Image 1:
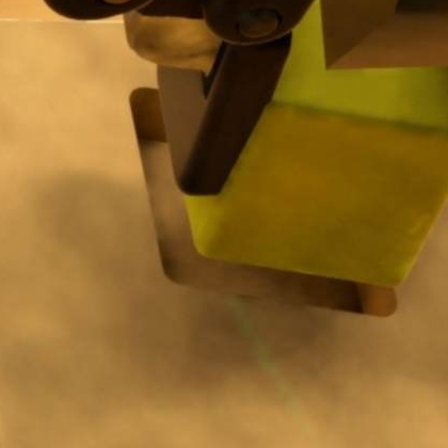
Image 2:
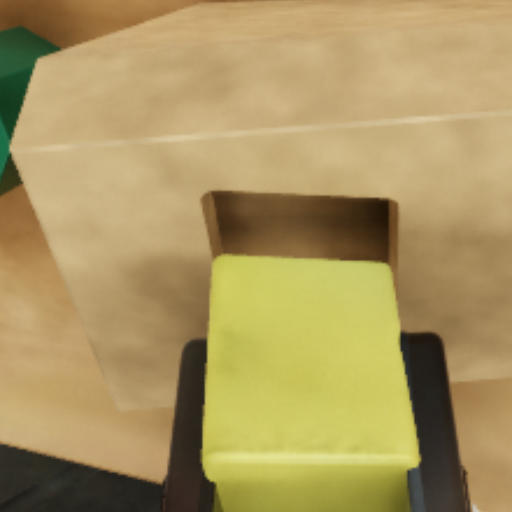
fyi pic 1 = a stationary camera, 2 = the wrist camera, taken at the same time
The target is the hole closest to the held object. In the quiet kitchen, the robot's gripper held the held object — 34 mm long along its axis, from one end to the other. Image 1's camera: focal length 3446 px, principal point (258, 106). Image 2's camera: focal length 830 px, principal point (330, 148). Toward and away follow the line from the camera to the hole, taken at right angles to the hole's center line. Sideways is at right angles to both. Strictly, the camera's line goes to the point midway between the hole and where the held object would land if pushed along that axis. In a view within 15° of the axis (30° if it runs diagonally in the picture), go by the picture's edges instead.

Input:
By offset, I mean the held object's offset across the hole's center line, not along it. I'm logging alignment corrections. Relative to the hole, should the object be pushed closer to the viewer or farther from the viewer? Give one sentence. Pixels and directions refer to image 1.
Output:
It should be pushed farther from the viewer.

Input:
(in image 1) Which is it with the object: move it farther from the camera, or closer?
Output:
Move it farther from the camera, 3.1 mm.

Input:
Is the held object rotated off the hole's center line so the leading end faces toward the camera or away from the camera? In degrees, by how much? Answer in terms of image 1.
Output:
0.3° toward

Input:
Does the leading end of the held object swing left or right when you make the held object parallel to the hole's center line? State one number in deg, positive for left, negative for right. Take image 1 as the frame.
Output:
+1.0

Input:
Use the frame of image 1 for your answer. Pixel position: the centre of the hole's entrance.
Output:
(262, 200)

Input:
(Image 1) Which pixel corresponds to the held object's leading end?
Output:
(281, 185)

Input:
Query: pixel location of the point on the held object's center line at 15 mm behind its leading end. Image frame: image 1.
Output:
(311, 118)

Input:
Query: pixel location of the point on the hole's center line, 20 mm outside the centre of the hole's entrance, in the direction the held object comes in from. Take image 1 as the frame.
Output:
(304, 114)

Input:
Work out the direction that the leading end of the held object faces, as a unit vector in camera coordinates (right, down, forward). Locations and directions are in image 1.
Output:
[-0.26, 0.59, 0.77]

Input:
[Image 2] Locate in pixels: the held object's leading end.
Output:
(307, 312)

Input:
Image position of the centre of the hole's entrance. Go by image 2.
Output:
(306, 259)

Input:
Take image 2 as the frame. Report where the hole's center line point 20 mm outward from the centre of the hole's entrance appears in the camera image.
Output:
(313, 358)

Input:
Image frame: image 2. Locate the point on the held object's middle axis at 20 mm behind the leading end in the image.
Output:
(312, 420)

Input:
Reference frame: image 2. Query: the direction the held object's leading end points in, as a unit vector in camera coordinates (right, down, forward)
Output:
[-0.06, -0.67, 0.74]

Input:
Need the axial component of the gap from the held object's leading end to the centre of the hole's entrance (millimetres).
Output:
8.6

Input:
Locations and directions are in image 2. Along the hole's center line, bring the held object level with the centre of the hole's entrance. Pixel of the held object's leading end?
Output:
(304, 272)

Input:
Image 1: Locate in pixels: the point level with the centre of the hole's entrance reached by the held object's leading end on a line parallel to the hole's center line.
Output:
(263, 221)

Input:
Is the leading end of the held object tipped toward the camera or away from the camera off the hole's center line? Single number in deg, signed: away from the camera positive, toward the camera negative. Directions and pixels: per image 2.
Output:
+0.8
